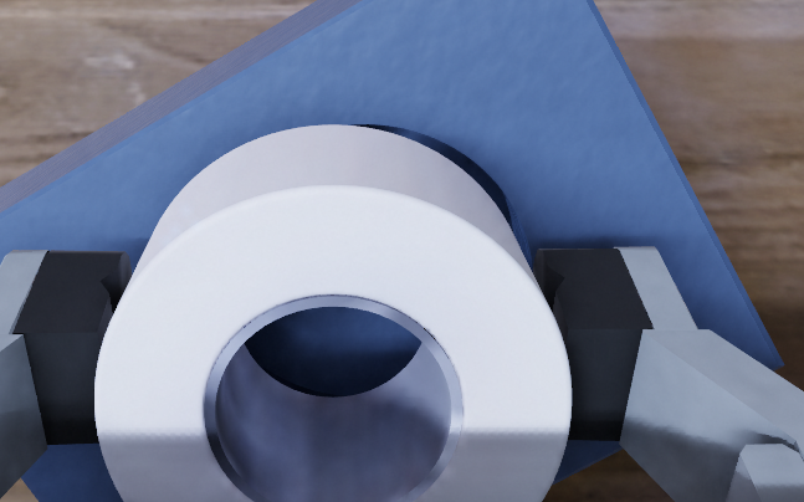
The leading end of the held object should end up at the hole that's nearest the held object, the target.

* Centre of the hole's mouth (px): (362, 290)
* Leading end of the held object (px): (332, 311)
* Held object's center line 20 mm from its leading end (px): (333, 390)
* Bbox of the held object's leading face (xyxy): [137, 124, 526, 479]
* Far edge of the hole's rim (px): (372, 443)
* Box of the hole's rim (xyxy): [191, 124, 533, 443]
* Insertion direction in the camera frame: [-0.01, -0.22, 0.98]
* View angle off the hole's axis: 23.9°
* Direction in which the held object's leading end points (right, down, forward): [0.00, -0.25, 0.97]
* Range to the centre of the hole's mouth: 15.1 cm
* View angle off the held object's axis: 26.7°
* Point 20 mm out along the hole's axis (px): (369, 350)

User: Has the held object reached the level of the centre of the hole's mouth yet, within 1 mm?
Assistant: No
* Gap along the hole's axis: 20 mm
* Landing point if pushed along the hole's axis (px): (331, 257)
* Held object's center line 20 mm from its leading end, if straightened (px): (335, 386)

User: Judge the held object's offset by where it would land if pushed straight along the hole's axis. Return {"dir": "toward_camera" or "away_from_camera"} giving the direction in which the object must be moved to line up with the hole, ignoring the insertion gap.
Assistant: {"dir": "away_from_camera"}

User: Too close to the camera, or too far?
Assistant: Too close.

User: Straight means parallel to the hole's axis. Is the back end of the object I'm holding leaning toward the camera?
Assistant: No.
